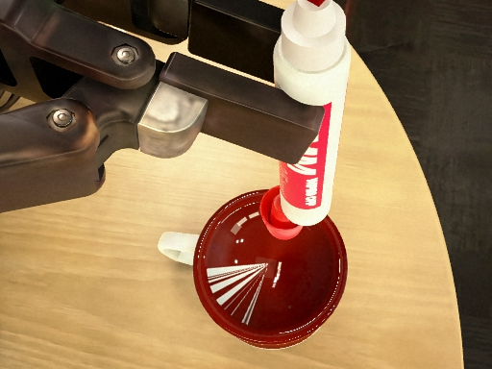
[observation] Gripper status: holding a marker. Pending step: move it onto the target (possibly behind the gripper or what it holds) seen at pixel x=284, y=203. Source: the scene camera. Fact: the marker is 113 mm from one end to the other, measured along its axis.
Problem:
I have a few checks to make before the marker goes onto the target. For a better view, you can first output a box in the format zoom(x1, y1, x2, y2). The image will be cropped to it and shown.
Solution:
zoom(220, 130, 350, 260)
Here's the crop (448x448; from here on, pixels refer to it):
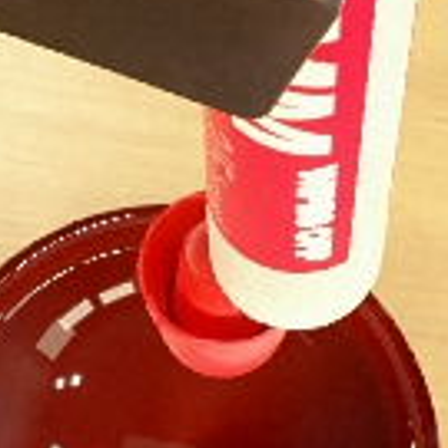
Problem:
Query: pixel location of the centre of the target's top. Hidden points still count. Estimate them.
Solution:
[222, 251]
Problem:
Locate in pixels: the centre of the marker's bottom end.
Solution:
[295, 252]
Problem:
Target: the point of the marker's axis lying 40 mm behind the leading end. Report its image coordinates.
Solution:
[302, 88]
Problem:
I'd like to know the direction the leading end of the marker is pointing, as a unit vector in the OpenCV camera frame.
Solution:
[0.09, 0.39, 0.92]
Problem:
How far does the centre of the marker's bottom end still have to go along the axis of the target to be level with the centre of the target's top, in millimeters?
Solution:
1.1 mm
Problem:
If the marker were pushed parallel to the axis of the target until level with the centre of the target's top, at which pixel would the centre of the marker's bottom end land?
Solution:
[294, 255]
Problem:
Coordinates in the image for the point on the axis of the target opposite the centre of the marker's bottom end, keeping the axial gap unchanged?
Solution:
[222, 248]
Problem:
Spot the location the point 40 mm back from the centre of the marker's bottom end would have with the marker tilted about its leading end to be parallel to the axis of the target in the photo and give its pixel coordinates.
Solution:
[317, 116]
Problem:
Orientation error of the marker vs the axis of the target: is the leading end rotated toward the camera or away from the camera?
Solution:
Toward
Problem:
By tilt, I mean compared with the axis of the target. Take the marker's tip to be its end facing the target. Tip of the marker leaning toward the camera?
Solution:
Yes
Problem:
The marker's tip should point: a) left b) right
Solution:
a
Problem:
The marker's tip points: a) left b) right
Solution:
b
